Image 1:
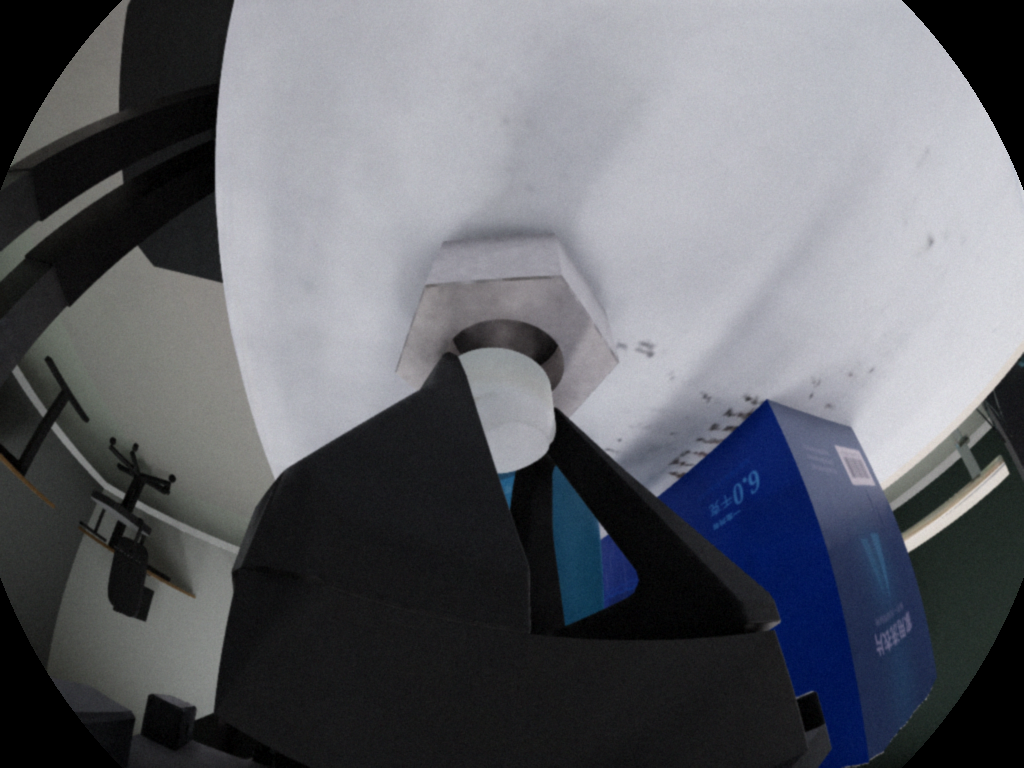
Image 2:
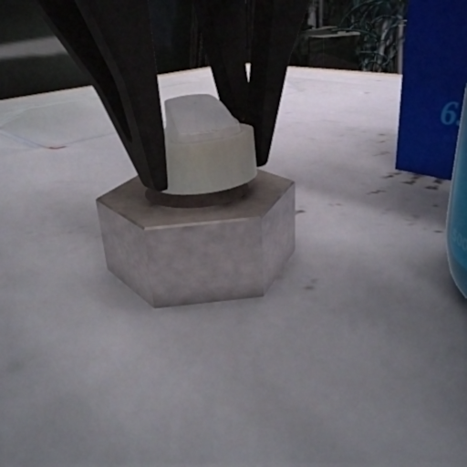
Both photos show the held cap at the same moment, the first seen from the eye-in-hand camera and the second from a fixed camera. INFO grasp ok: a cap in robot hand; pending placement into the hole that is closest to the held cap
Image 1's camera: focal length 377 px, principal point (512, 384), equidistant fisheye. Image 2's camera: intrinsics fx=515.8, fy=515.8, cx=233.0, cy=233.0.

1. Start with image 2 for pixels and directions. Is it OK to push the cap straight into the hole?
No. Tilt the cap's back end 4° right and 3° towards the camera, pivoting on its leading end. Move the cap 3.2 mm left and 5.1 mm away from the camera. Then guide it straight in.
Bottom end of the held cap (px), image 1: (494, 394)
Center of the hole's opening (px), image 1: (503, 368)
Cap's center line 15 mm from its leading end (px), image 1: (491, 434)
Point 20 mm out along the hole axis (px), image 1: (500, 425)
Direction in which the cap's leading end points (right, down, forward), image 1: [0.01, -0.65, 0.76]
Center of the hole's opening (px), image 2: (196, 189)
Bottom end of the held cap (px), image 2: (206, 178)
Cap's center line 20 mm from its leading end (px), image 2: (196, 113)
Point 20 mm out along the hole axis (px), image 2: (191, 127)
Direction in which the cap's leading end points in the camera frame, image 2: [0.12, 0.92, 0.36]
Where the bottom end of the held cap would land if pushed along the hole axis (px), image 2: (207, 193)
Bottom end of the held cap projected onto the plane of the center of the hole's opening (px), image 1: (495, 381)
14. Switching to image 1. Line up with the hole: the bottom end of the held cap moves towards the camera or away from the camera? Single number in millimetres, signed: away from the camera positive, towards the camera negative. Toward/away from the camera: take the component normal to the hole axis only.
-5.6
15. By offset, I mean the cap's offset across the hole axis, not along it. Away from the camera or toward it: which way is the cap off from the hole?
away
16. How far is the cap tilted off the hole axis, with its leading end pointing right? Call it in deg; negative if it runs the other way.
0
